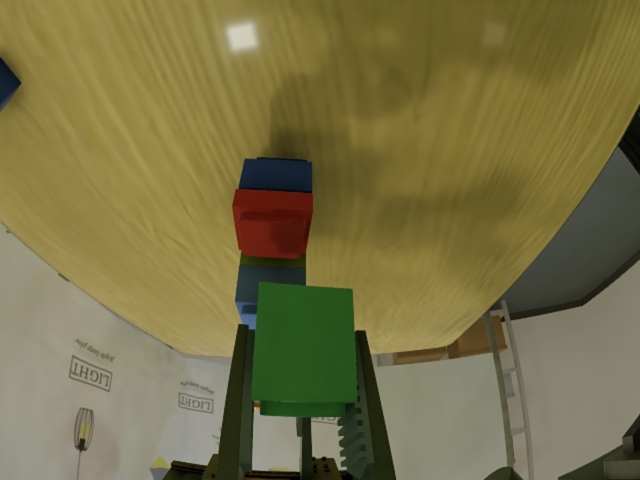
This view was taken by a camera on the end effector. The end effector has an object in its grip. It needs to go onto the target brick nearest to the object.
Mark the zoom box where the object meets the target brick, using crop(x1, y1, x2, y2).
crop(160, 140, 470, 450)
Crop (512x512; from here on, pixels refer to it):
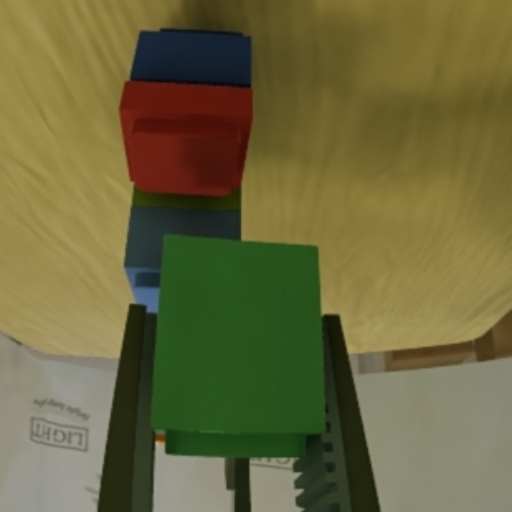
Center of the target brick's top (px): [183, 167]
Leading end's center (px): [233, 267]
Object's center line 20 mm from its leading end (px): [231, 351]
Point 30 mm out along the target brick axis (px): [175, 278]
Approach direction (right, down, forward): [-0.01, -0.83, 0.56]
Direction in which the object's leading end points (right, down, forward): [0.00, -0.84, 0.54]
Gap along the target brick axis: 26.1 mm
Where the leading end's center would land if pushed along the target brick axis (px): [235, 173]

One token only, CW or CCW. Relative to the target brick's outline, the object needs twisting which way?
CCW

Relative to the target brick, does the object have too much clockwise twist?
Yes.

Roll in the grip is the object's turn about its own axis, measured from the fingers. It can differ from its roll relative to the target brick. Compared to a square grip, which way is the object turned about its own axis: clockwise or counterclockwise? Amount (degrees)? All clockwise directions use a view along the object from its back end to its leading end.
0°

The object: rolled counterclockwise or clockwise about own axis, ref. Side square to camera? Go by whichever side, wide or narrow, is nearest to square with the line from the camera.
Clockwise

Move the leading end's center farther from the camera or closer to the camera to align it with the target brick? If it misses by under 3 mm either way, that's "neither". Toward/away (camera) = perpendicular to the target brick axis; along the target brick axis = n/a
neither

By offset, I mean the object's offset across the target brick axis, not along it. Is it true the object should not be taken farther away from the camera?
Yes

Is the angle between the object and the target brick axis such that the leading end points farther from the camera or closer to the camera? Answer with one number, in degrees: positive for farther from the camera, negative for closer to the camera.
-2

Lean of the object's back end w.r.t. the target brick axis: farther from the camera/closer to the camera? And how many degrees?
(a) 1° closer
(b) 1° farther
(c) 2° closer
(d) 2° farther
d

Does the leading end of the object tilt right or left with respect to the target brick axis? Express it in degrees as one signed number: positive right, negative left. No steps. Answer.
1
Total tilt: 2°
